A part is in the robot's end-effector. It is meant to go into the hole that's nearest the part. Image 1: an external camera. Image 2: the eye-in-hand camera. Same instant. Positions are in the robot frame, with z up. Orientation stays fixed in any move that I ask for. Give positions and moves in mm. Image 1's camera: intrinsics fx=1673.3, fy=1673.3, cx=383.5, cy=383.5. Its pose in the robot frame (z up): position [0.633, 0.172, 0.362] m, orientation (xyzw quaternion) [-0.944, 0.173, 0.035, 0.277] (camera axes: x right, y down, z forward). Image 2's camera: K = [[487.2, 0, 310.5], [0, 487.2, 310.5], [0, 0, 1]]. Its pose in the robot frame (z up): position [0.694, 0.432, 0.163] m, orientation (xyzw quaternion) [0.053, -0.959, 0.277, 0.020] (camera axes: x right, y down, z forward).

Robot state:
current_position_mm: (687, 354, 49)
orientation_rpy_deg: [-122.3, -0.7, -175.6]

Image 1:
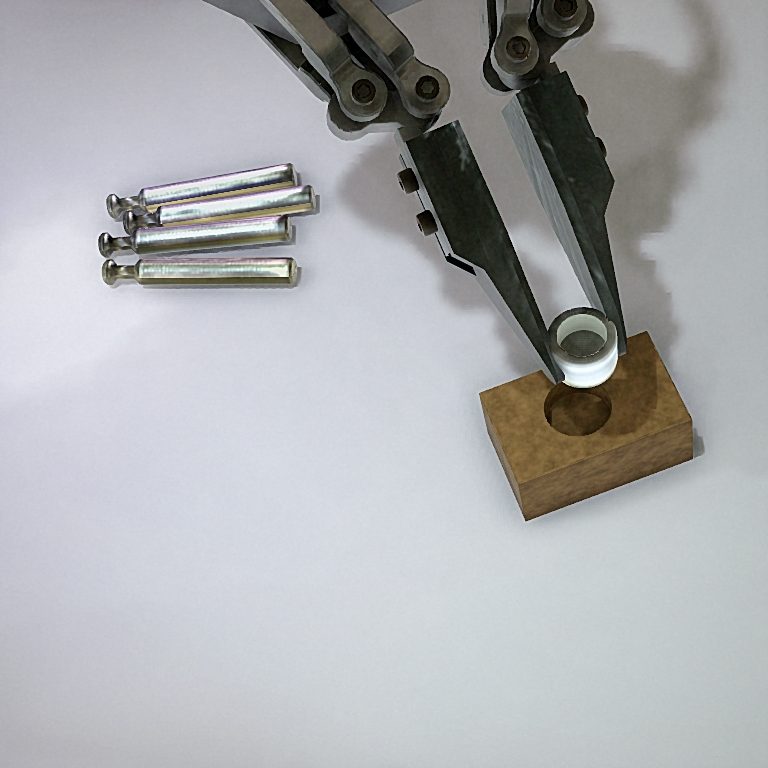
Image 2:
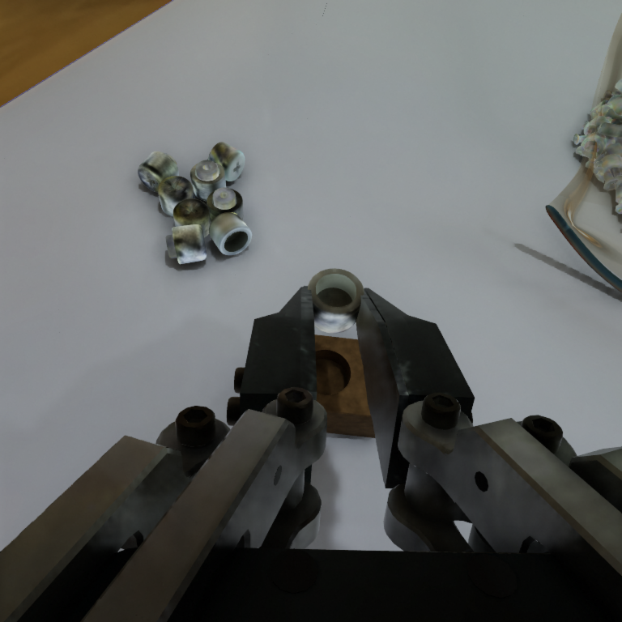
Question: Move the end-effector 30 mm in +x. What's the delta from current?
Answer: (30, 0, 0)
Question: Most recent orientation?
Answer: [-122.3, -0.7, -175.6]
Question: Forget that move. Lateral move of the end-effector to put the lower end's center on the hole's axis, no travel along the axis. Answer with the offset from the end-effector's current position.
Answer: (-1, 5, 0)
